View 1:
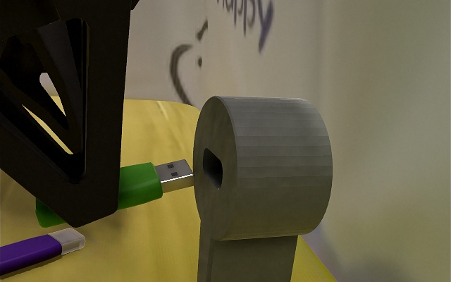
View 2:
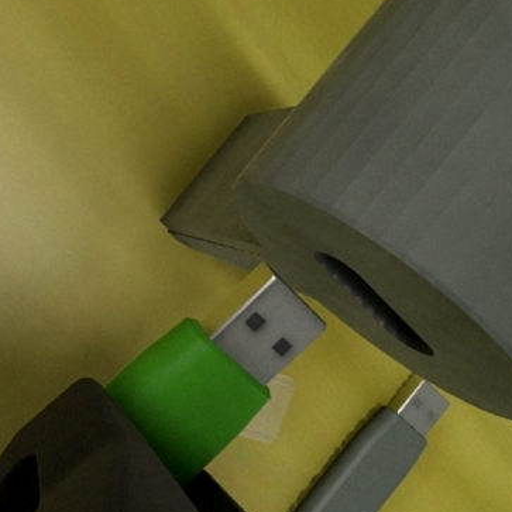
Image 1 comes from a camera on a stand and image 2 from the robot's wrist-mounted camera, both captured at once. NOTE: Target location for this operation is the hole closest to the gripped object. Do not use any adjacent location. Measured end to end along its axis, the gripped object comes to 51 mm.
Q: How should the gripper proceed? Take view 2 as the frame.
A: Swing the gripped object's back end 8 degrees to the right and 11 degrees nearer to the camera, pivoting on its leading end. Shift the gripped object 8.4 mm to the right. Then guide it straight in.
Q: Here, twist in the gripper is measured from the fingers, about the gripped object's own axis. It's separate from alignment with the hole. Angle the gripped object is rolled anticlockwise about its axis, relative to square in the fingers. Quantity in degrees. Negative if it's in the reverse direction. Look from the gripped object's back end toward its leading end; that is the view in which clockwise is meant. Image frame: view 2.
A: -9
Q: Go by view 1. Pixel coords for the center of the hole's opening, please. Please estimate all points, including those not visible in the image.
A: (212,167)
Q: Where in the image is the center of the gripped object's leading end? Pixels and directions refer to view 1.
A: (190,171)
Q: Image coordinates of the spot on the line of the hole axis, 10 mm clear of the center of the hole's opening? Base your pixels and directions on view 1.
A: (182,168)
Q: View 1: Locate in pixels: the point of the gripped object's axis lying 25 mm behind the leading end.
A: (117,189)
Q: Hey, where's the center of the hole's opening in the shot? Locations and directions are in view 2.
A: (373,304)
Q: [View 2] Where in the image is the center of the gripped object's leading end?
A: (296,293)
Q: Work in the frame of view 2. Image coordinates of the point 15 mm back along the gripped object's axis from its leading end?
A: (212,372)
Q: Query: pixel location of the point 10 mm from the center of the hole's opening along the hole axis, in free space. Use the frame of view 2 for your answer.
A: (324,365)
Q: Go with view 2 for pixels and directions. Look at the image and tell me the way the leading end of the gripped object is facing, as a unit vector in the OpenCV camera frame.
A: [0.71, -0.68, -0.17]
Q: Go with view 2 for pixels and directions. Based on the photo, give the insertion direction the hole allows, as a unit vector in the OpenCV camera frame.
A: [0.64, -0.77, 0.03]
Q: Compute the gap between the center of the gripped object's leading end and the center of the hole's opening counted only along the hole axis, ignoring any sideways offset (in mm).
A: 5.1 mm
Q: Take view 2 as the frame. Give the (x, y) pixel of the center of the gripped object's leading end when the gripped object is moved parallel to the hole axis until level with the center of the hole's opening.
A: (321,263)
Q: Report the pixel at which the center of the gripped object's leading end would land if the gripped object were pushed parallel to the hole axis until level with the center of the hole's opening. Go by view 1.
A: (204,171)
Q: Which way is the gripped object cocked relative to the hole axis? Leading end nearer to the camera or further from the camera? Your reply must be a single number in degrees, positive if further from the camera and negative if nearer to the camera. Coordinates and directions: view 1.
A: -6
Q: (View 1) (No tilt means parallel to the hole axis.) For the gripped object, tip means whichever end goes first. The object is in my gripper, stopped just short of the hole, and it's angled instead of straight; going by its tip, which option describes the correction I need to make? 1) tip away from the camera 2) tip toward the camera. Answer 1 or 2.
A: 1
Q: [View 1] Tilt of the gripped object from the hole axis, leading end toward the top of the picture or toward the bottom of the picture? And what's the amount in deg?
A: Up, 12 degrees
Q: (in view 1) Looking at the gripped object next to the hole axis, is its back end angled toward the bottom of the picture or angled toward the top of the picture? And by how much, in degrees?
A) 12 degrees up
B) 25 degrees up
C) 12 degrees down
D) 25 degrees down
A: C
